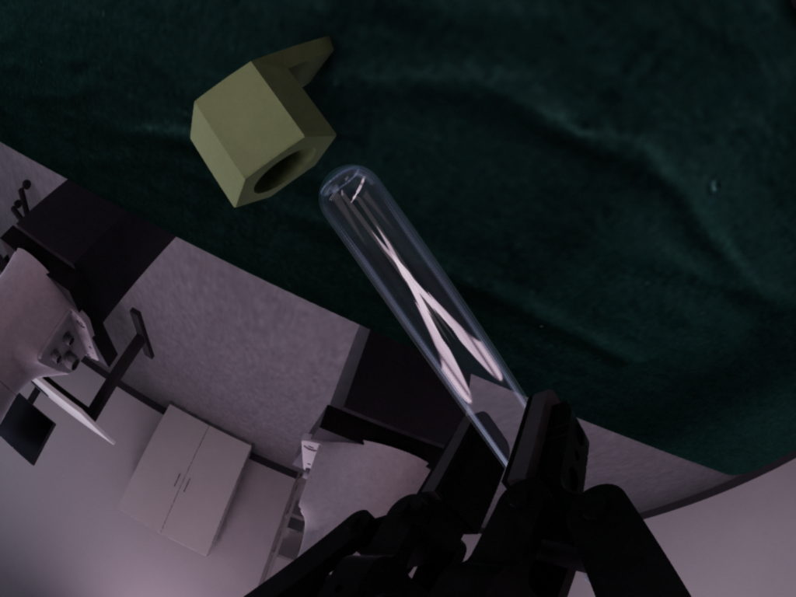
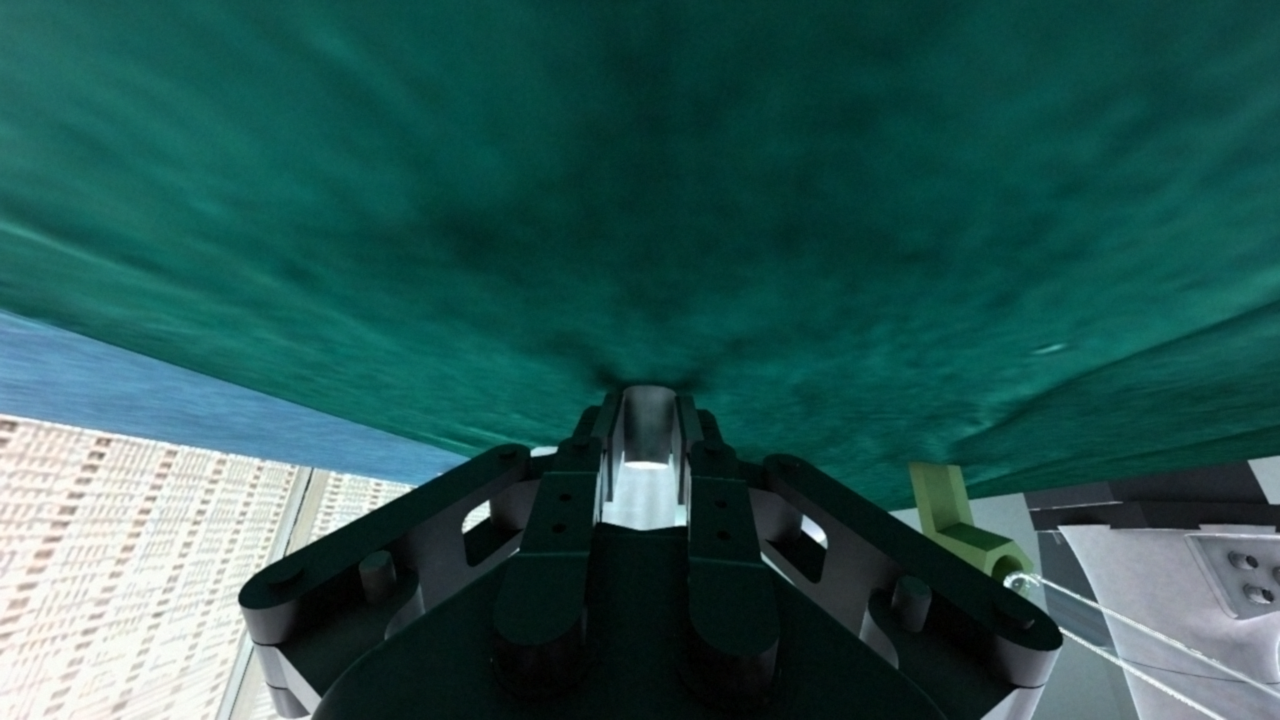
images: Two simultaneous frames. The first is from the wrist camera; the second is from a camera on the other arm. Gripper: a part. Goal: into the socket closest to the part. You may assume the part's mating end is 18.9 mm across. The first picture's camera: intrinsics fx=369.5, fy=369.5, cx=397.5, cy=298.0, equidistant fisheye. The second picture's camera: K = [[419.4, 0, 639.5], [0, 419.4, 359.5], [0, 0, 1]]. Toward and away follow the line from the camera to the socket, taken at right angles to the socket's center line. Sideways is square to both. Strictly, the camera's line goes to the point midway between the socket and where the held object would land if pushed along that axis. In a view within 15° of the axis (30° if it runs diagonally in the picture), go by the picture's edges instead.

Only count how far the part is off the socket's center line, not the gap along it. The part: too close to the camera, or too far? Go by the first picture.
Too close
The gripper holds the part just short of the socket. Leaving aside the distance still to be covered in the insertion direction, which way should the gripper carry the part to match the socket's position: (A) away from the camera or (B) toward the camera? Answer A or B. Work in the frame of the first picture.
A
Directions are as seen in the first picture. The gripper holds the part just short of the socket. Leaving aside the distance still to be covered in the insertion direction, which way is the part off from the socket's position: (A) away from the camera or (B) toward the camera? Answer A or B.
B
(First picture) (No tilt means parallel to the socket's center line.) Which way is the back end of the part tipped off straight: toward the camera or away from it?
The back end is tipped toward the camera.
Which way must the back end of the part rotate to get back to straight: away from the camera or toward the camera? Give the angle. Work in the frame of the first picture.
Away from the camera, 5°
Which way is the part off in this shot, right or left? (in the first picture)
It's off to the right.
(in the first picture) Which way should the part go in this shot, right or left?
It should go left.
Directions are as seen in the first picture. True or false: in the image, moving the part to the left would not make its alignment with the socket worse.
True
